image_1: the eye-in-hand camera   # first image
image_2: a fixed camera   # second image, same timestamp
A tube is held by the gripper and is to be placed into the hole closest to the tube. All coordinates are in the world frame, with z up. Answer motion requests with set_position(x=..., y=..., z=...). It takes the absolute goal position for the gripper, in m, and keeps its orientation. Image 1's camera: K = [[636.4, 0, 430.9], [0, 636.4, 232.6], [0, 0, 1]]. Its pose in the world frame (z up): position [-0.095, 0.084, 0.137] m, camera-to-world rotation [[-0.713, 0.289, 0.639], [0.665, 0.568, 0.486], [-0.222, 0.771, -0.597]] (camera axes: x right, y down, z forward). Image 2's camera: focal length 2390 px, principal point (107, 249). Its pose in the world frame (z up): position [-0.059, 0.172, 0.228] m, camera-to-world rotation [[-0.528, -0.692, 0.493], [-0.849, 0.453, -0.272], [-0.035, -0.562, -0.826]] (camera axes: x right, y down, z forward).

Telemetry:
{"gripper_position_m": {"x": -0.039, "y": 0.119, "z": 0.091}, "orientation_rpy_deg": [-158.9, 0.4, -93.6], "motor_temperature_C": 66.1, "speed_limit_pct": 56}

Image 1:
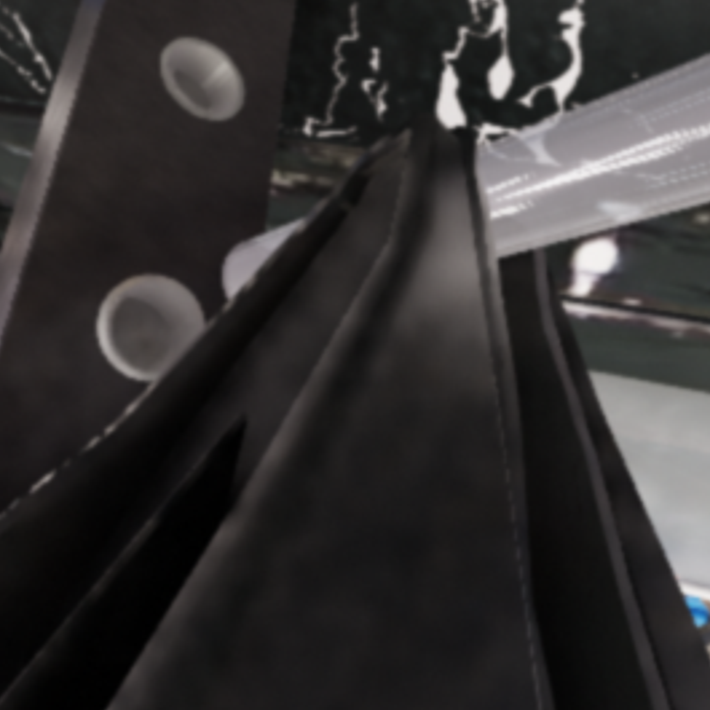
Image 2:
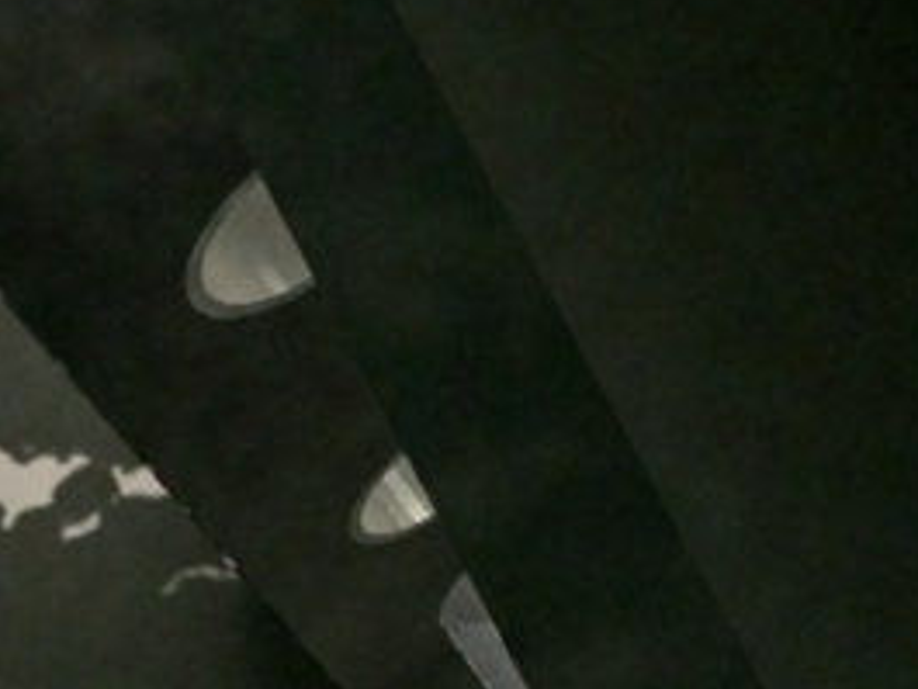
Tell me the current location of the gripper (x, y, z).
{"x": -0.039, "y": 0.119, "z": 0.091}

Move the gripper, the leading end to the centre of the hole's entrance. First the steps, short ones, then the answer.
Now at {"x": -0.039, "y": 0.119, "z": 0.091}
Move by {"x": 0.028, "y": -0.002, "z": 0.003}
x: -0.039 + 0.028 = -0.011
y: 0.119 - 0.002 = 0.117
z: 0.091 + 0.003 = 0.094
Answer: set_position(x=-0.011, y=0.117, z=0.094)
